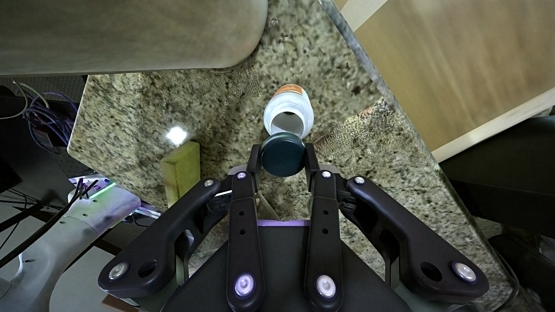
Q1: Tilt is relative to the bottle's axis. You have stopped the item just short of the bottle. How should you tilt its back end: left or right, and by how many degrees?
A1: Left, 7°

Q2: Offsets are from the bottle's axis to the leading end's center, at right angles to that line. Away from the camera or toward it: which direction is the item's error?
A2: Away from the camera.
